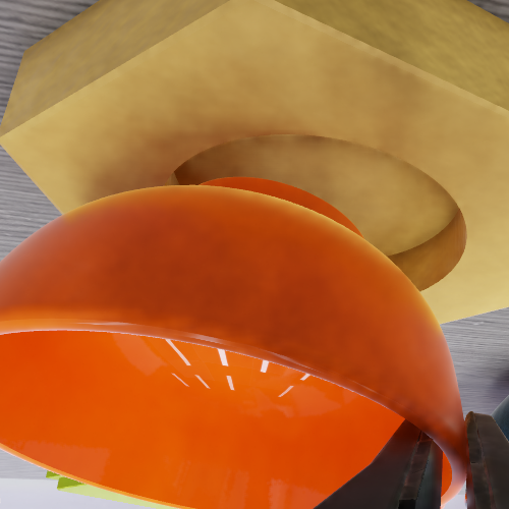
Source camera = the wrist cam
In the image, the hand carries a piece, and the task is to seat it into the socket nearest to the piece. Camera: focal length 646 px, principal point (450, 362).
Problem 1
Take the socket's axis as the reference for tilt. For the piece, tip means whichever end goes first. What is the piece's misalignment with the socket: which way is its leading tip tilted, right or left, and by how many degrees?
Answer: Right, 7 degrees

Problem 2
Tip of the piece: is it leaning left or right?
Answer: Right.

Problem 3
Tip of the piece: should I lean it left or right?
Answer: Left.

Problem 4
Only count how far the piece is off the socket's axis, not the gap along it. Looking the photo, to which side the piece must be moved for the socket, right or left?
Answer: Right

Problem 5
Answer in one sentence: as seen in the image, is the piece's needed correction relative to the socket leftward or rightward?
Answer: Its needed correction is rightward.

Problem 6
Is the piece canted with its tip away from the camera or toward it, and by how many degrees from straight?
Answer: Tip away from the camera, 5°

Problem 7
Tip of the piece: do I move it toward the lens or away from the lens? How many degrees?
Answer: Toward the lens, 5°

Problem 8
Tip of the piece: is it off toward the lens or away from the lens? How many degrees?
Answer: Away from the lens, 5°

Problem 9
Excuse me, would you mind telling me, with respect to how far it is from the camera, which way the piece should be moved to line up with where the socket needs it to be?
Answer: Farther from the camera
